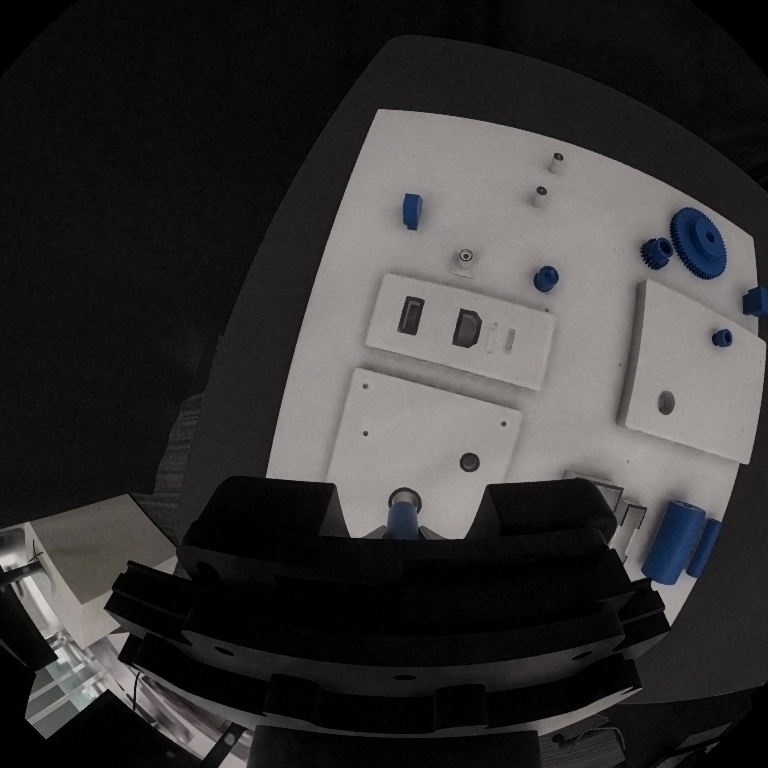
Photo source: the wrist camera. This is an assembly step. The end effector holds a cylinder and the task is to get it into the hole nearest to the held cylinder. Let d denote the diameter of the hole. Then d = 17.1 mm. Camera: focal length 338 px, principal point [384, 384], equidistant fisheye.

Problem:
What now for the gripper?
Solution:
Swing the cylinder's rear end 7.0° to the left, pivoting on its leading end. Move the cylinder 0.7 mm to the left and 3.9 mm away from the viewer. Then guide it straight in.
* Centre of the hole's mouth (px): [405, 503]
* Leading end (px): [402, 514]
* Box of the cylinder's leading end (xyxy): [388, 501, 416, 527]
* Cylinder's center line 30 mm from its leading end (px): [402, 536]
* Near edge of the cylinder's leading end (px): [407, 501]
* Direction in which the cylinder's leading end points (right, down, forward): [0.05, 0.01, 1.00]
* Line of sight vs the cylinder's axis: 21.7°
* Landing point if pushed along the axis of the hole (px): [407, 498]
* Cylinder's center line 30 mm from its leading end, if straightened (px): [394, 535]
